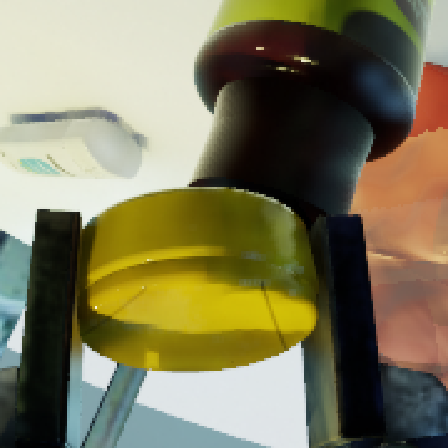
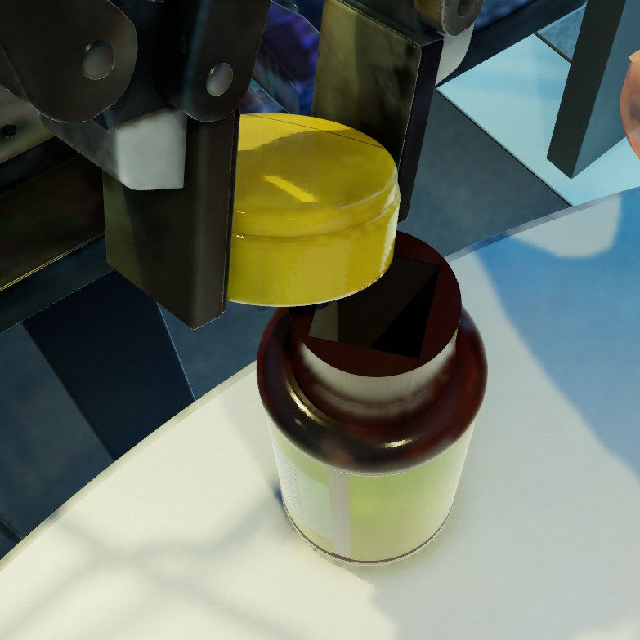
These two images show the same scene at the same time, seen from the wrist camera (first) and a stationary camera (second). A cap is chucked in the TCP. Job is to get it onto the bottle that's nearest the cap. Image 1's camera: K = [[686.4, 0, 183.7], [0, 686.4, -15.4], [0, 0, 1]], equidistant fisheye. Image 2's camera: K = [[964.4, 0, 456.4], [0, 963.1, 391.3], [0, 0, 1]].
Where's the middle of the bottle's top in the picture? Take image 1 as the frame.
[263, 215]
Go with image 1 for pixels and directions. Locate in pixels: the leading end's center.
[192, 251]
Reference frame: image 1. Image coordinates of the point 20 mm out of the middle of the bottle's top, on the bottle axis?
[231, 307]
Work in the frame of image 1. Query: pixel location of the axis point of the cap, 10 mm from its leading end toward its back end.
[195, 302]
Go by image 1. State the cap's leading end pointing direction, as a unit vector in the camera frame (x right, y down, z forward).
[-0.03, -0.62, 0.79]
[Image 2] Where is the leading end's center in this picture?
[279, 243]
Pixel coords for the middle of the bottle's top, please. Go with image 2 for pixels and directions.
[376, 300]
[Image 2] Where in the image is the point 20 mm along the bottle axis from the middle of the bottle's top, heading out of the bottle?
[378, 240]
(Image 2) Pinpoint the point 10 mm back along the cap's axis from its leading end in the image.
[278, 191]
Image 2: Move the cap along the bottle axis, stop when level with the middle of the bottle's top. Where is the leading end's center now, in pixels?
[285, 289]
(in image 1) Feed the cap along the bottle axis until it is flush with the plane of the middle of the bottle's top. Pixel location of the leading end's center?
[221, 175]
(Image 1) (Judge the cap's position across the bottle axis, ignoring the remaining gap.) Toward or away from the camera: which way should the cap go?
Away from the camera
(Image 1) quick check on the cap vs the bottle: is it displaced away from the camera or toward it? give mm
toward the camera, 14.0 mm
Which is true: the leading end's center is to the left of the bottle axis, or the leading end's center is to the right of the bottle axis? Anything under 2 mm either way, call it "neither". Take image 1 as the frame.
Left
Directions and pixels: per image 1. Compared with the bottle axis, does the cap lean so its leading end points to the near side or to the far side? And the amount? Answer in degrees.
17 degrees to the far side
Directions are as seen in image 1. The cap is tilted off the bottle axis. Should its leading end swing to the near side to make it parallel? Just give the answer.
Yes
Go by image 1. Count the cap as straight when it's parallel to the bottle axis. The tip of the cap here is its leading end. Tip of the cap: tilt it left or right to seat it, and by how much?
Right by 21°
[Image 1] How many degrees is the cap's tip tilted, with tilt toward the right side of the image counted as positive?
-21°
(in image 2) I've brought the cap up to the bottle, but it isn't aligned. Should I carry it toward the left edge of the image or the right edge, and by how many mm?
The right edge, 17.0 mm
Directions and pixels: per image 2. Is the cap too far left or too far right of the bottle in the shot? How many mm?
Left, 17.0 mm
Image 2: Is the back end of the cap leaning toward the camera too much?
No
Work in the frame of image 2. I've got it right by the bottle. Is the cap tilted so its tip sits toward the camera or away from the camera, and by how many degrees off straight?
Tip toward the camera, 27°
